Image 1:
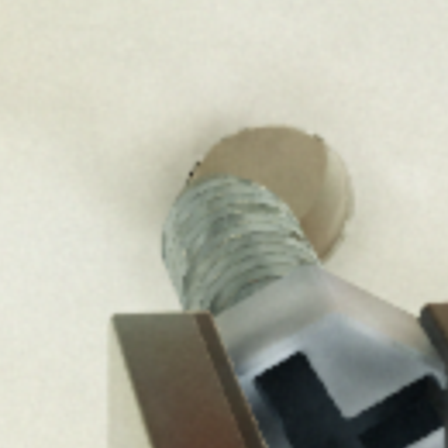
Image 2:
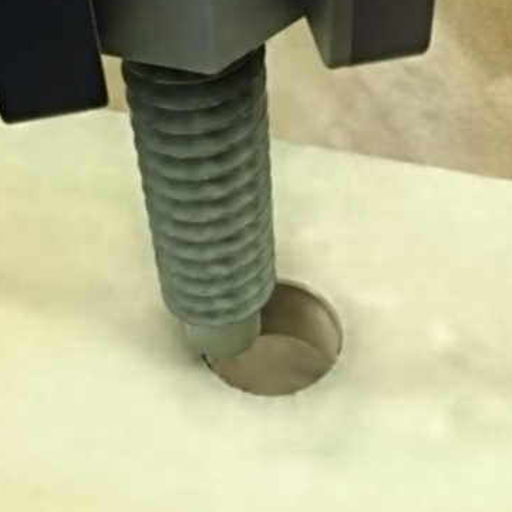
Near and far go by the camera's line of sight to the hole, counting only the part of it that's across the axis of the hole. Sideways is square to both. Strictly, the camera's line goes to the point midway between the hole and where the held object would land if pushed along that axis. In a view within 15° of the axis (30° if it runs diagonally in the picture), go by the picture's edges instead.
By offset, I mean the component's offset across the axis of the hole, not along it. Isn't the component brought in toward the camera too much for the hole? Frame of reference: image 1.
Yes
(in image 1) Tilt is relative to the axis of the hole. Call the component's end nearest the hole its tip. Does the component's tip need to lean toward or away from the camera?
It needs to lean toward the camera.
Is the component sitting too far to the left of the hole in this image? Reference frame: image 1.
Yes
